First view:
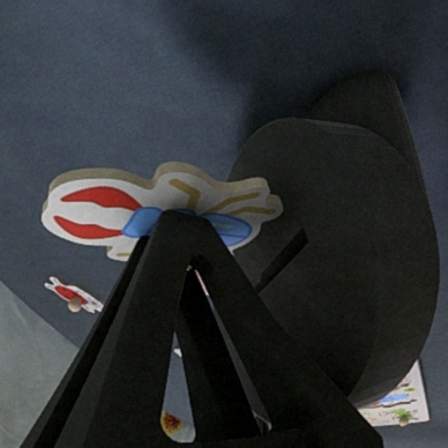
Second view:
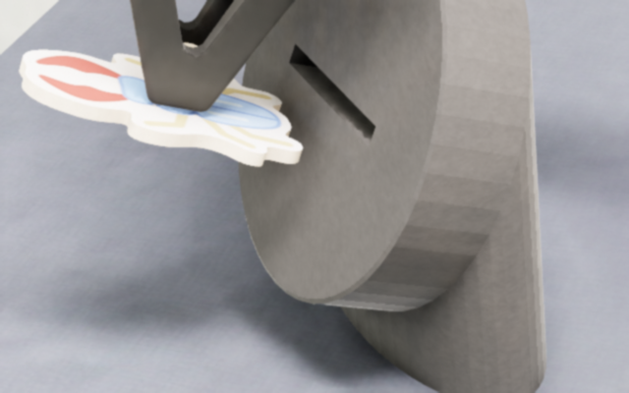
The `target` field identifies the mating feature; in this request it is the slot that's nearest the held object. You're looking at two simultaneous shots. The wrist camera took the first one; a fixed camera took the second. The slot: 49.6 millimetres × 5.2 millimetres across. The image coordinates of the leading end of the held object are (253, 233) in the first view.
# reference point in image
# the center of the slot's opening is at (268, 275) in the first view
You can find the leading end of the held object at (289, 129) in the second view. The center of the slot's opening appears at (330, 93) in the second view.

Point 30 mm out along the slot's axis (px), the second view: (217, 75)
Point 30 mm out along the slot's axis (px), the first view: (179, 279)
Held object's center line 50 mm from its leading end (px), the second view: (89, 87)
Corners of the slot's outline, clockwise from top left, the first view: (303, 226), (308, 241), (239, 311), (237, 298)
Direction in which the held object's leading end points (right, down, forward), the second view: [0.93, 0.19, 0.30]
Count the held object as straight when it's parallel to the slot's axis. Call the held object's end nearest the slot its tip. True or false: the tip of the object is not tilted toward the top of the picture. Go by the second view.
True
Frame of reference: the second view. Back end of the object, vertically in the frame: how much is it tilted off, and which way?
3°, up
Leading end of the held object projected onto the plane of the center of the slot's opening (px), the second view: (306, 131)
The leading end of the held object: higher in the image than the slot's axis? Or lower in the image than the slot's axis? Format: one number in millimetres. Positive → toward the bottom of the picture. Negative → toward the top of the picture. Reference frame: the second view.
10
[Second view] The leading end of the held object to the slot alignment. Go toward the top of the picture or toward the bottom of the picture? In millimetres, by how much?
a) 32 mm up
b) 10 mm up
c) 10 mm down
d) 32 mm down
b
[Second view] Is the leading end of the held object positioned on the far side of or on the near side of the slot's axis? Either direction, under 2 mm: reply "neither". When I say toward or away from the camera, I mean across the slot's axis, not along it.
Far side
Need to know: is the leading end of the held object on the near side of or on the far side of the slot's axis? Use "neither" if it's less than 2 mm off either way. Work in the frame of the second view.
Far side
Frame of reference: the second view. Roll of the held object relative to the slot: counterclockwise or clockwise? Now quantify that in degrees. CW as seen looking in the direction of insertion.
Clockwise, 1°
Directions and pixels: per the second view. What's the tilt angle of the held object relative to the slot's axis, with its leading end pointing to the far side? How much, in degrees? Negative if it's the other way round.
-11
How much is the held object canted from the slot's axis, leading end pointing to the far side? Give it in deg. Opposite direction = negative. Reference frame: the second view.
-11
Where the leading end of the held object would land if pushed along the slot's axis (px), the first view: (265, 233)
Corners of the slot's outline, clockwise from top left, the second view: (295, 43), (375, 126), (368, 147), (289, 62)
